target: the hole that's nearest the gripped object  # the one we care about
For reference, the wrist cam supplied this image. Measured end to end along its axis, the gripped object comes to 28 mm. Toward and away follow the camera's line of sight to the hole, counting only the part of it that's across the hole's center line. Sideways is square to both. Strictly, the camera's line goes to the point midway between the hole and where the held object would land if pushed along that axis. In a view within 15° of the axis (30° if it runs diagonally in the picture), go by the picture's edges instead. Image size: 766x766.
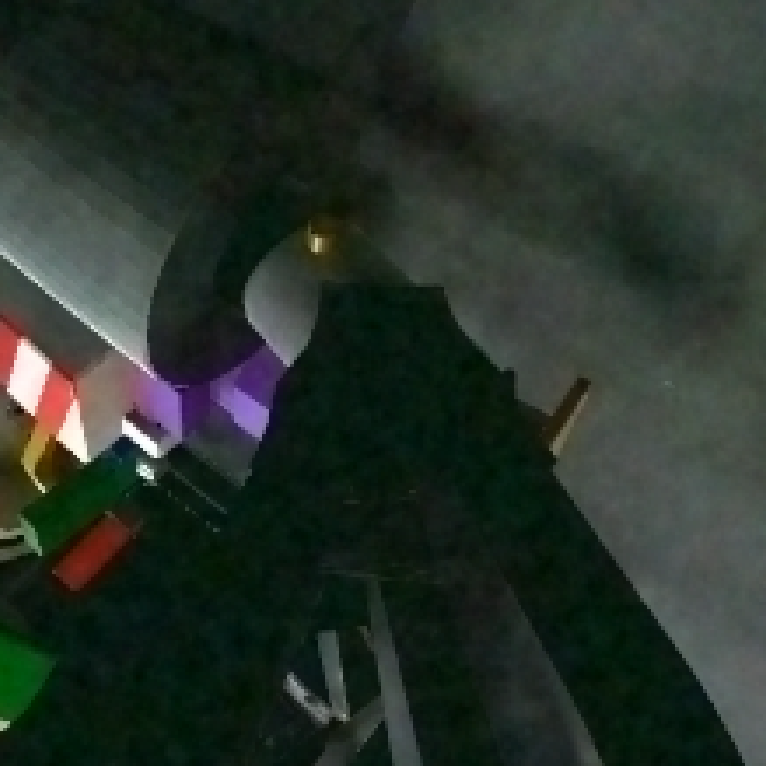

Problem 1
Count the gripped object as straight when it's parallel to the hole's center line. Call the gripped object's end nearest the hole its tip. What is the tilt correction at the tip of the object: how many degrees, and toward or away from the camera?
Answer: 6° toward the camera
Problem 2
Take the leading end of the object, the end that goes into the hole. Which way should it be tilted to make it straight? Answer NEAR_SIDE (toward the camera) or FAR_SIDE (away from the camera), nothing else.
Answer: NEAR_SIDE
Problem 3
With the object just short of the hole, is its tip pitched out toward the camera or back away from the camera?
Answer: Back away from the camera
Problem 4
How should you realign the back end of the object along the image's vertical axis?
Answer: Tilt it up
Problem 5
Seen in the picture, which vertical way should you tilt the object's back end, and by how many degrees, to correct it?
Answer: Up, 15°
